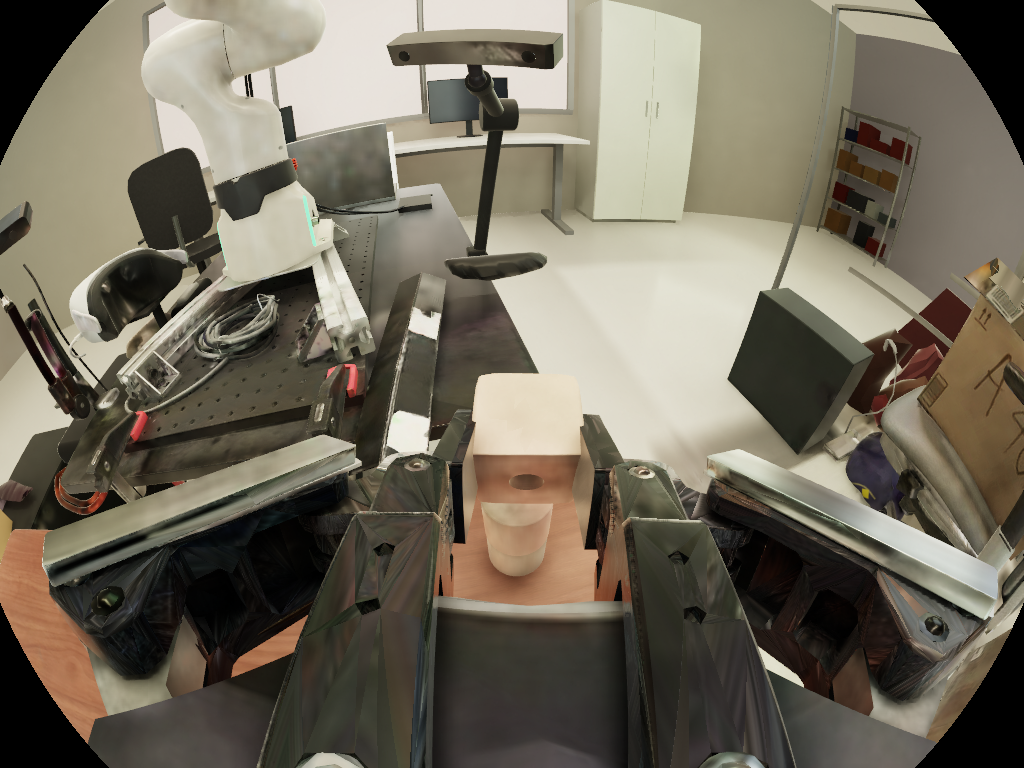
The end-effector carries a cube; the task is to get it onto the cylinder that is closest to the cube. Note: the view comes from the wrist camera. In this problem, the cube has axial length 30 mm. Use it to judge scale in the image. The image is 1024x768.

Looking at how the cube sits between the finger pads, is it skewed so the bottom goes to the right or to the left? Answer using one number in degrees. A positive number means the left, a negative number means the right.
0
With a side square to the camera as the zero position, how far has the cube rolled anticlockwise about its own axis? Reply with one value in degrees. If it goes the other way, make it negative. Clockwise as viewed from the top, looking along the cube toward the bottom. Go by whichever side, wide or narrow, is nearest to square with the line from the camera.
2
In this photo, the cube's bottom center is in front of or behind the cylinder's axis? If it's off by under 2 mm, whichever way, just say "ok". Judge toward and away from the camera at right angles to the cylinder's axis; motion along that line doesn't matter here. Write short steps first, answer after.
Bottom at [525, 466], cylinder at [517, 493]
Gap along the axis ≈ 25.0 mm
Pushed straight on, it lands at [524, 504]
Its miss has a component of 10.9 px toward the viewer
Scale that way ≈ 2.18 px/mm
Offset = 10.9 / 2.18 = 5.0 mm
Final answer: in front
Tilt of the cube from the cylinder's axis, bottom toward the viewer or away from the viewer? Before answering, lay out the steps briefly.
If it were straight, the cube would be seen about 37° from end-on
It's seen about 30° from end-on
Its top leans 37 - 30 = 7° toward the viewer, so its bottom points away from the viewer
Final answer: away
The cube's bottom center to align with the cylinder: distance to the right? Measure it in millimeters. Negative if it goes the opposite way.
-3.0
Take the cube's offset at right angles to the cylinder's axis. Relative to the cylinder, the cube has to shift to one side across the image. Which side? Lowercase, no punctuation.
left
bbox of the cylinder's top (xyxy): [479, 464, 554, 526]
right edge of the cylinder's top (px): [554, 493]
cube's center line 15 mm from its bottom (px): [526, 441]
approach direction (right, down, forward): [0.01, 0.76, 0.65]
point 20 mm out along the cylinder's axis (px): [516, 463]
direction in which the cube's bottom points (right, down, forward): [0.01, 0.67, 0.75]
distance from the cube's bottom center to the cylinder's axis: 5.8 mm
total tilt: 7°
